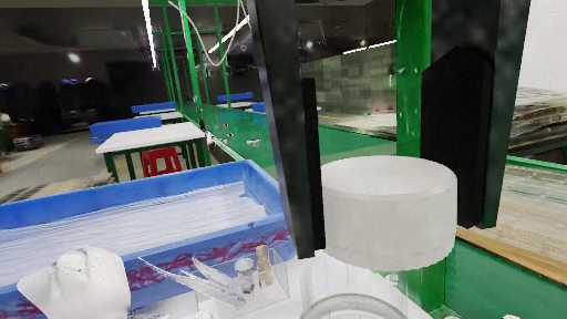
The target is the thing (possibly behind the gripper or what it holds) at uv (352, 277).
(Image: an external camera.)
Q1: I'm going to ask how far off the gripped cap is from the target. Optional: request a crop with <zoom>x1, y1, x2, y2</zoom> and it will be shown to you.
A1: <zoom>257, 9, 567, 319</zoom>
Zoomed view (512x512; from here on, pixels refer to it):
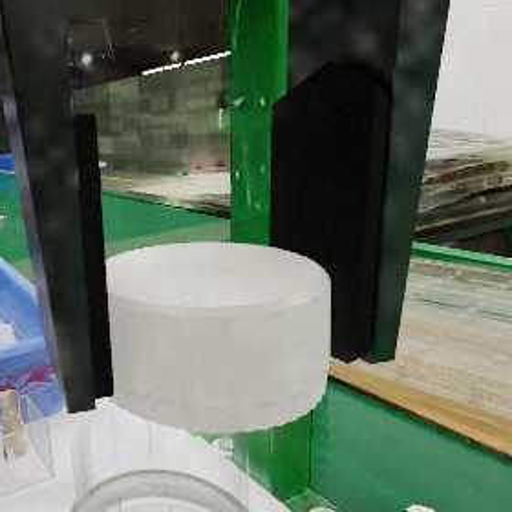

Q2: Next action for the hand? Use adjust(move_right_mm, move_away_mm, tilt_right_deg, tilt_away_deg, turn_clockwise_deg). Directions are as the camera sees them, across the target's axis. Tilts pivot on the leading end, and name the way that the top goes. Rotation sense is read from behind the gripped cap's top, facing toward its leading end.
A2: adjust(-8.4, 1.2, 0, -1, 0)
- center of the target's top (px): (157, 444)
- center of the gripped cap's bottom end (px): (202, 368)
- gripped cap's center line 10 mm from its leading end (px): (200, 315)
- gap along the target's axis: 16.8 mm
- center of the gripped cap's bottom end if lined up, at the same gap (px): (153, 364)
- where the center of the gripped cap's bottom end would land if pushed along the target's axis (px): (204, 450)
